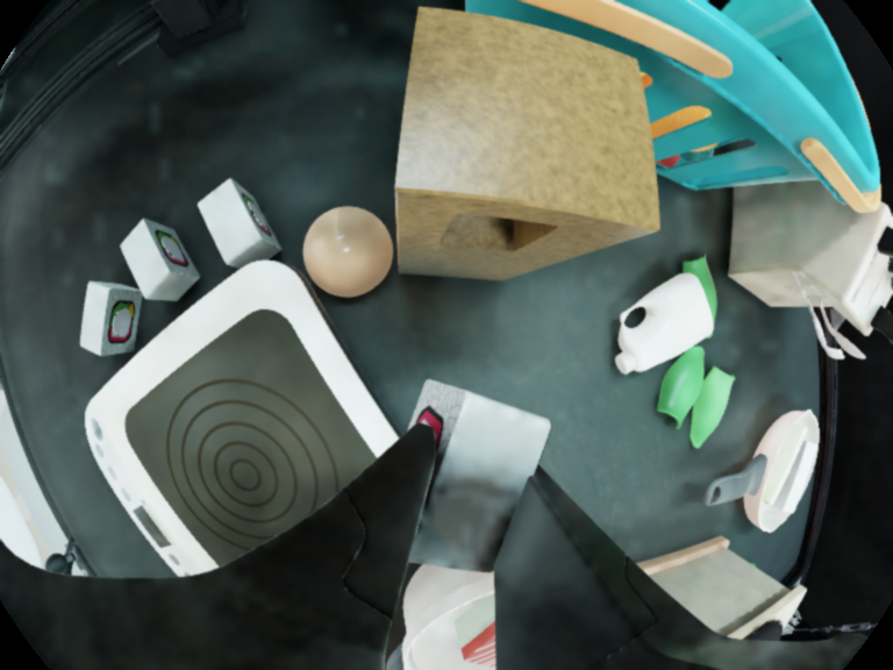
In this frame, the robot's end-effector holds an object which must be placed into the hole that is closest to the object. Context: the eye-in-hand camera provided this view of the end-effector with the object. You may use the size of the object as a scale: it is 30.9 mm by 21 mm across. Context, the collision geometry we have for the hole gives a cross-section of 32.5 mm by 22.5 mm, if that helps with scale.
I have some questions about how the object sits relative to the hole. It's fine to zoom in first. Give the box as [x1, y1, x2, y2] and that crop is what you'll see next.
[240, 150, 750, 660]
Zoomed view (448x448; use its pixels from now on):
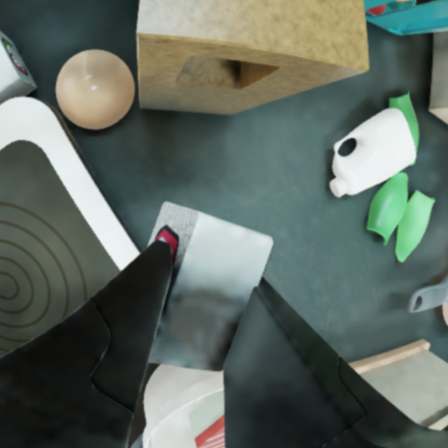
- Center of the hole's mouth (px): (220, 75)
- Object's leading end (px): (213, 217)
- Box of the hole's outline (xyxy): [174, 55, 282, 89]
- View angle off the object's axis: 89.2°
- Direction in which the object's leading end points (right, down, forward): [0.34, -0.93, 0.14]
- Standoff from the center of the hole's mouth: 38.1 mm
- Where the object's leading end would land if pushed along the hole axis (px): (221, 70)
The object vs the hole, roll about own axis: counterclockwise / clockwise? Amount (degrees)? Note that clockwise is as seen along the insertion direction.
Clockwise, 8.8°
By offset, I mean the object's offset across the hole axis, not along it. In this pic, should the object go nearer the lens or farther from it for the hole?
Farther
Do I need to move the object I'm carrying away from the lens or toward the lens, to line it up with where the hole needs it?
I need to move it away from the lens.
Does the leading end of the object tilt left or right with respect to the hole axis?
Right
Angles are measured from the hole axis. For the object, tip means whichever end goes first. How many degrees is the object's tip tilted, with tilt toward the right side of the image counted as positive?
15.2°
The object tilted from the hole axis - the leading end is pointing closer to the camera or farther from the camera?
Farther
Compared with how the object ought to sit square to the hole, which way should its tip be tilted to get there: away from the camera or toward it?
Toward it
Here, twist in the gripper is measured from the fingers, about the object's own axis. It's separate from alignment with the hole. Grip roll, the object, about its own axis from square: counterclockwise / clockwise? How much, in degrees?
Clockwise, 9.9°
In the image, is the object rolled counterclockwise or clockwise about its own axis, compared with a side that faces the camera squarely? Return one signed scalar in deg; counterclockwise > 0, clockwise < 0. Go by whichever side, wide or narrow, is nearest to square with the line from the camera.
-24.2
